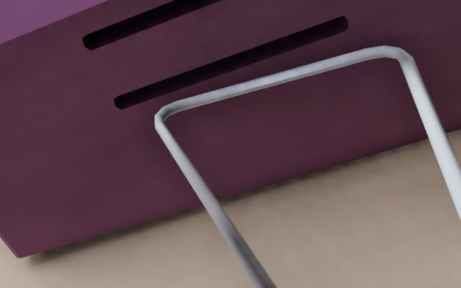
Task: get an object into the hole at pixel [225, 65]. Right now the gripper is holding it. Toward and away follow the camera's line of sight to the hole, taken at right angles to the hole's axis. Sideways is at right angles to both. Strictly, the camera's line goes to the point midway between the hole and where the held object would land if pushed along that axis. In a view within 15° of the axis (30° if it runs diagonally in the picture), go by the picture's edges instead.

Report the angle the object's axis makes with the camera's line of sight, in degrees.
32 degrees
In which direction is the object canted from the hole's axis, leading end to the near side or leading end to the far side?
Far side
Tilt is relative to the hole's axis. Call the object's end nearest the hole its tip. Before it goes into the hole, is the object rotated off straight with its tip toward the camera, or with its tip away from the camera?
It's rotated with its tip away from the camera.
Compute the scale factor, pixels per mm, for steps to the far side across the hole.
4.1
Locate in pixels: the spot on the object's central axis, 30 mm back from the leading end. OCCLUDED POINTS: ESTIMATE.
(338, 185)
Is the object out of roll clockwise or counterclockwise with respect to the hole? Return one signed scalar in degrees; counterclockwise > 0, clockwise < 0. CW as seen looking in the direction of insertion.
-3
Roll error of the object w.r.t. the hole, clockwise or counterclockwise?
Clockwise
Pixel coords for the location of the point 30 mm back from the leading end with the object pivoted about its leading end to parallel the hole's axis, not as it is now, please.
(355, 217)
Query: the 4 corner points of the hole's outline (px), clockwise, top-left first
(111, 98), (347, 14), (350, 29), (117, 111)
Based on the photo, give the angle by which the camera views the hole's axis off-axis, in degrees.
41 degrees
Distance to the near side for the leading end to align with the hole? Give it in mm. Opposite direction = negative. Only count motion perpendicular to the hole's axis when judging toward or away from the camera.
4
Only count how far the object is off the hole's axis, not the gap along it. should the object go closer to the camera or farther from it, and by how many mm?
closer to the camera, 4 mm
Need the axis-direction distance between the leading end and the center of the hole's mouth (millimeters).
3 mm
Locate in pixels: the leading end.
(266, 78)
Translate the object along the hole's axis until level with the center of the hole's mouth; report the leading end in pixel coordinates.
(259, 67)
